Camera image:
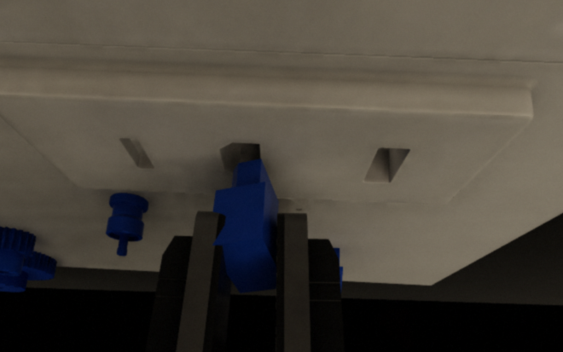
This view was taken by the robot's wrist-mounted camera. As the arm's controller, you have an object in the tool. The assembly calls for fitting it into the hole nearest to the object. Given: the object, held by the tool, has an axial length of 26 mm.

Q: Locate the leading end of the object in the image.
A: (255, 184)
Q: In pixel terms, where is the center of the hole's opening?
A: (241, 161)
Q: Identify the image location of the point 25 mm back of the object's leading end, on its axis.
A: (250, 263)
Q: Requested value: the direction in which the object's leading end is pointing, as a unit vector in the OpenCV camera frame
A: [0.03, -0.82, 0.57]
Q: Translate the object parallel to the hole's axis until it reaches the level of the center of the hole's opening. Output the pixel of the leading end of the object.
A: (257, 165)
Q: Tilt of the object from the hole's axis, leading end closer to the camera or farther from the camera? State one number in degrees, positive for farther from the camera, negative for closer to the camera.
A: 20
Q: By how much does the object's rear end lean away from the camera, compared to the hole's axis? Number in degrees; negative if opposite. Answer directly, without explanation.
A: -20
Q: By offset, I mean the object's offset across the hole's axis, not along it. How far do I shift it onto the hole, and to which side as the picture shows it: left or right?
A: 4.2 mm to the left
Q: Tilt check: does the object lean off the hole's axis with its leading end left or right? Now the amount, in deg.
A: 0 degrees
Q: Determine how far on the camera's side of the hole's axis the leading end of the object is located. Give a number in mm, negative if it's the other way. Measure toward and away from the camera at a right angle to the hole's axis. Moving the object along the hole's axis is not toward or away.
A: -1.4
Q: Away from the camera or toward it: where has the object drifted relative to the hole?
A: Away from it
